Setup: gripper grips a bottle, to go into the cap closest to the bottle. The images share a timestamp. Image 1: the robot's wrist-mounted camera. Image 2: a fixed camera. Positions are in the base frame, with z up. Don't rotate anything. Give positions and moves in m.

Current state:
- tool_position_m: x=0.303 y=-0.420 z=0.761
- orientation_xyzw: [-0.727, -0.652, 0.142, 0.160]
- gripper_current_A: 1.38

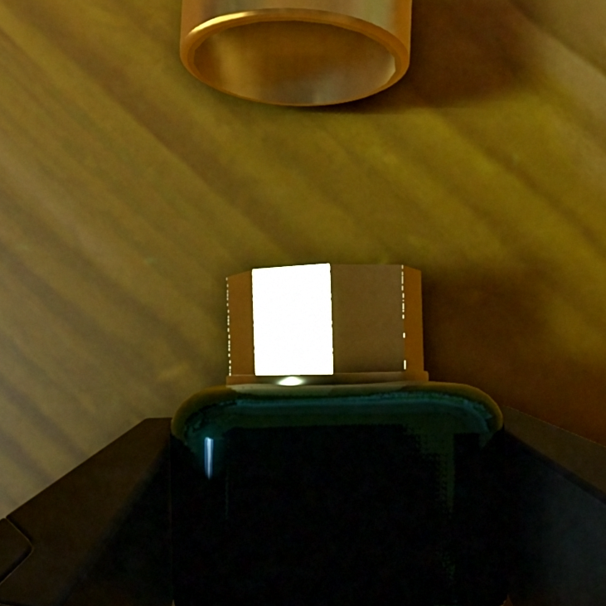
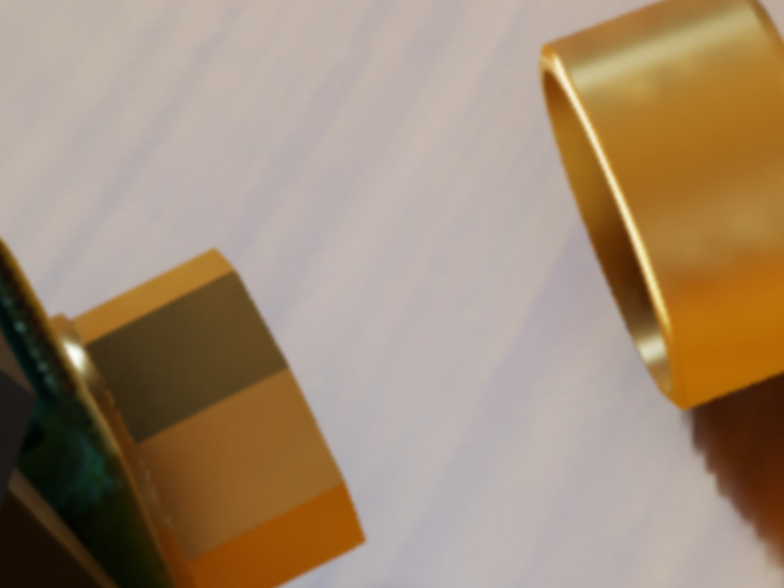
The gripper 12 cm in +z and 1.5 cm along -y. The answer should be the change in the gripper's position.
x=0.000 y=-0.015 z=0.120
